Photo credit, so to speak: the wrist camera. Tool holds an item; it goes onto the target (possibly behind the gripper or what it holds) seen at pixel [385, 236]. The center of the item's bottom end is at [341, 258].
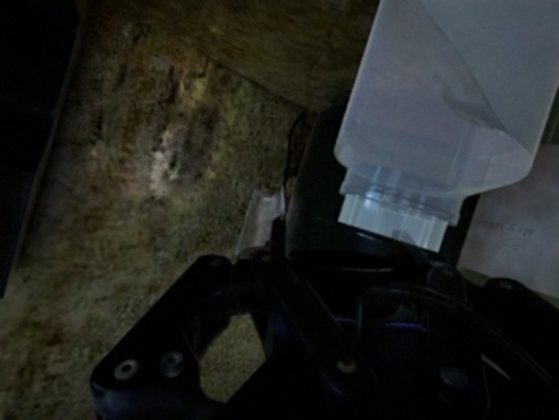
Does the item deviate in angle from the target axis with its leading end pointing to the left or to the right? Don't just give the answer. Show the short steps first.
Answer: Leading end at [341, 258]
10 mm back along its center line: [340, 279]
If it were straight, that would be at [335, 278]
The difference has a component of 5.0 px to the right
At about 2.19 px/mm, that's 5.0 / 2.19 = 2.3 mm
Its rear end leans asin(2.3 / 10) = 13° that way, so its leading end points to the left
Answer: left
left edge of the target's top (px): [337, 221]
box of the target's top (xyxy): [338, 221, 437, 252]
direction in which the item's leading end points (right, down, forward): [0.06, -1.00, -0.02]
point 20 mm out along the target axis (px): [373, 274]
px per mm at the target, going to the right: 2.1
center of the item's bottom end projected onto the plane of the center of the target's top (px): [352, 225]
